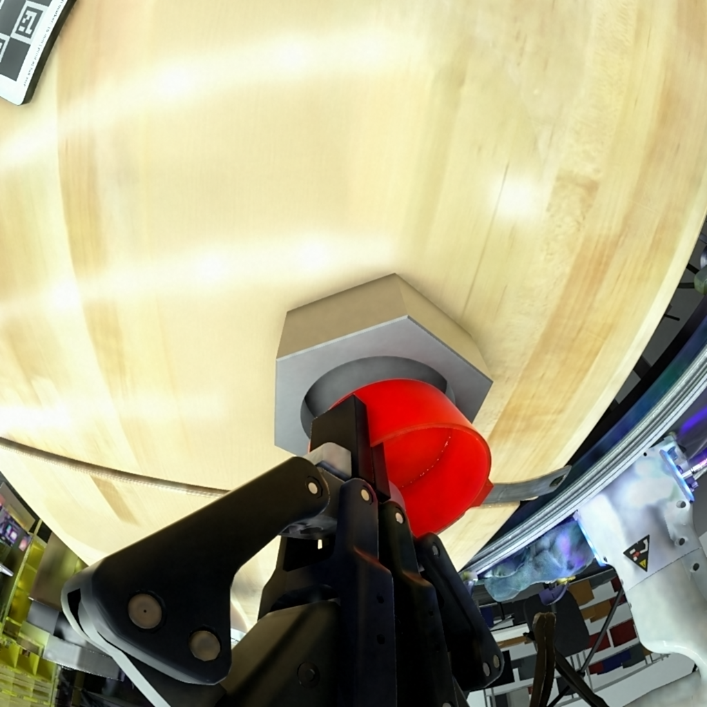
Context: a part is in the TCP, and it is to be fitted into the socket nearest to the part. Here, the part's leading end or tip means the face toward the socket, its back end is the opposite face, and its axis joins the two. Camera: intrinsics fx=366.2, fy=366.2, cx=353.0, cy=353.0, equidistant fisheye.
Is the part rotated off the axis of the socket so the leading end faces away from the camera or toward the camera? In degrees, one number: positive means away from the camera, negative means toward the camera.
8.0
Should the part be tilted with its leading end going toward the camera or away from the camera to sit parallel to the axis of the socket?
Toward
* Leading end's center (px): (383, 442)
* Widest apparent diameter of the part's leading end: 150 px
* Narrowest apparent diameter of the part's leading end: 107 px
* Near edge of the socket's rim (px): (371, 356)
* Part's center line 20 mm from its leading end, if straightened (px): (387, 478)
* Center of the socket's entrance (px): (378, 418)
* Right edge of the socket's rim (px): (455, 408)
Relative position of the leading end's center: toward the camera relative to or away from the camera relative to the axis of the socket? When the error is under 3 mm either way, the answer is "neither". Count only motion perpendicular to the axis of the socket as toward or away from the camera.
Away
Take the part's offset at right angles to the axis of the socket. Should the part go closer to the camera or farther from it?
Closer
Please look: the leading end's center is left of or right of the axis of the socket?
Right
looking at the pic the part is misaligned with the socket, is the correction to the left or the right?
to the left
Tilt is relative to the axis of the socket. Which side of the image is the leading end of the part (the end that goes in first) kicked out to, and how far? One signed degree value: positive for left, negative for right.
13.2°
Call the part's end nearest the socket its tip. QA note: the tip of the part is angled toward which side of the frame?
Left
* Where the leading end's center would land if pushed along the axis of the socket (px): (382, 427)
